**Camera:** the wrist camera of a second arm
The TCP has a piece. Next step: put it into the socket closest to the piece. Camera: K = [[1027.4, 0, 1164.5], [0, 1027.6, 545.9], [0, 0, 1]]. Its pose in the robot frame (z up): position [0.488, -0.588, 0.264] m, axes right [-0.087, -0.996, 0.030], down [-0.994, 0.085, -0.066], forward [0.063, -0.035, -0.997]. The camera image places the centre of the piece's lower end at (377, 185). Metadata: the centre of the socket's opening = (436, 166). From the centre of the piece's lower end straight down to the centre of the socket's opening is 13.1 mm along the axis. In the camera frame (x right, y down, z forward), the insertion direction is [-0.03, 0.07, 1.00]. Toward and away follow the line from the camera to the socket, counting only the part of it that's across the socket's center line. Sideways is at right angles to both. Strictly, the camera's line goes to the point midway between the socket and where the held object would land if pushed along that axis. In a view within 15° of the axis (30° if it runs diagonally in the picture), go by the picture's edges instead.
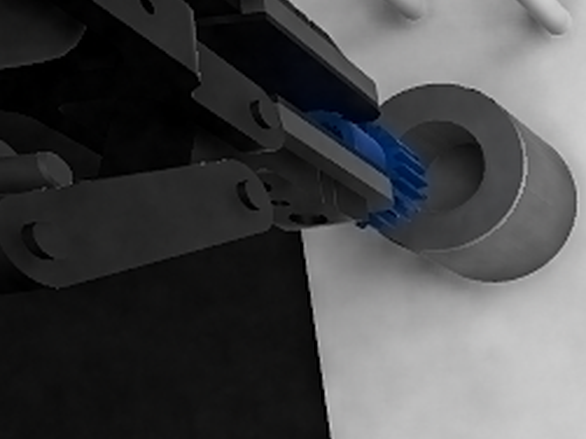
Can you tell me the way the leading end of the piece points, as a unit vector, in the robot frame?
[-0.02, 0.11, -0.99]
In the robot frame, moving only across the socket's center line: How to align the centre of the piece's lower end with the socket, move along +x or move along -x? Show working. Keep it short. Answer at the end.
Move toward the bottom of the picture ≈ -11.3 mm, along [-0.81, 0.59, 0.00]
Move to the far side ≈ 1.4 mm, along [0.59, 0.81, 0.00]
x: -11.3 × -0.81 + 1.4 × 0.59 = 10.0 mm
Answer: +x
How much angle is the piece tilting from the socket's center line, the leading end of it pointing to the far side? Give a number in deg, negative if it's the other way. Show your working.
If it were straight, the piece would be seen about 40° from end-on
It's seen about 36° from end-on
Its rear end leans 40 - 36 = 4° to the near side, so its leading end points to the far side
Answer: 4
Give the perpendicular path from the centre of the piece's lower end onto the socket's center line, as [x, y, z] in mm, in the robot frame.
[10.0, -5.5, 0.0]
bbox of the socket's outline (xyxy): [388, 120, 485, 212]
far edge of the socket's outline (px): (396, 141)
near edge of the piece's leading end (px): (420, 210)
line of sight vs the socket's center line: 39 degrees
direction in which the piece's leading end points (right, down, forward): [-0.13, 0.09, 0.99]
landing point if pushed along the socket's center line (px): (416, 206)
